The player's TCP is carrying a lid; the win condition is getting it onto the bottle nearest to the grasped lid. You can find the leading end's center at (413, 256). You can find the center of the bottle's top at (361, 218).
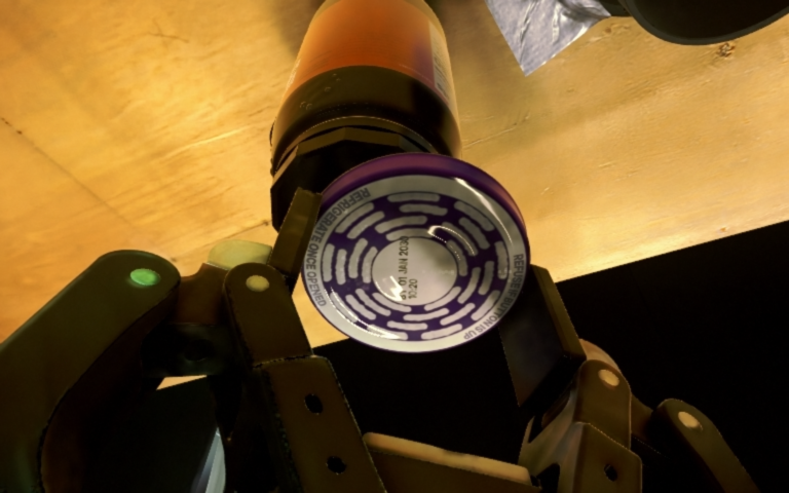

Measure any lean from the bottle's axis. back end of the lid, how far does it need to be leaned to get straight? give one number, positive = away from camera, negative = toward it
+10.7°
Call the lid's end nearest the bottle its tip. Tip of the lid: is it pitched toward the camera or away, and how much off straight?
Away, 10.7°
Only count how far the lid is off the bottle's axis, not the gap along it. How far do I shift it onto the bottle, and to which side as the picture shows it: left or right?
16.5 mm to the left
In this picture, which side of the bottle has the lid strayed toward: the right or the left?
It has strayed toward the right.
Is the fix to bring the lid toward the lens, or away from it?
Away from the lens, 1.1 mm.
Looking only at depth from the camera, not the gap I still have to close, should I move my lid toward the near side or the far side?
Toward the far side.
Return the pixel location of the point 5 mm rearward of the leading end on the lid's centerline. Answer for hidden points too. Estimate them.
(414, 266)
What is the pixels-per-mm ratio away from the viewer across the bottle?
2.3
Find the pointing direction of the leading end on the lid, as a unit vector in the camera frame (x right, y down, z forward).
[0.01, -0.57, 0.82]
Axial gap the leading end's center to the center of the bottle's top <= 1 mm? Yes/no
No
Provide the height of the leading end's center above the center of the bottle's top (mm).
17.1
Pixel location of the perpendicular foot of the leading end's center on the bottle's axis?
(358, 257)
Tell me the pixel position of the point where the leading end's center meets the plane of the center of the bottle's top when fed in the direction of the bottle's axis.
(412, 217)
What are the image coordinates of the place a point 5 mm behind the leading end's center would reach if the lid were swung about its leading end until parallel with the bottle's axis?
(414, 268)
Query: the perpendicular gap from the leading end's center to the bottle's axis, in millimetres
16.6
